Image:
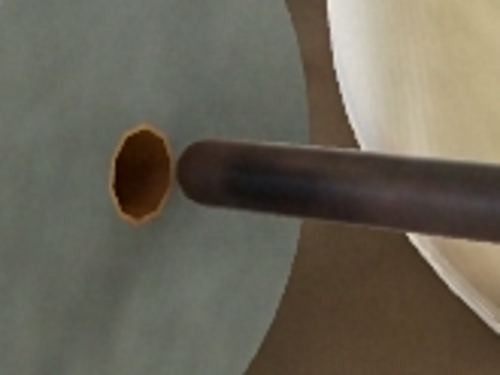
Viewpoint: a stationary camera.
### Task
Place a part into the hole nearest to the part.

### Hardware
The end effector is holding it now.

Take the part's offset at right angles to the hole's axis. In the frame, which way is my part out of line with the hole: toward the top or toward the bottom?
top

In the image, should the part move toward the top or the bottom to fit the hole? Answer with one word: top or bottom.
bottom

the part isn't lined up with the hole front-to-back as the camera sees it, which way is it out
back, away from the camera

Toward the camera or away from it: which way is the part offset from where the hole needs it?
Away
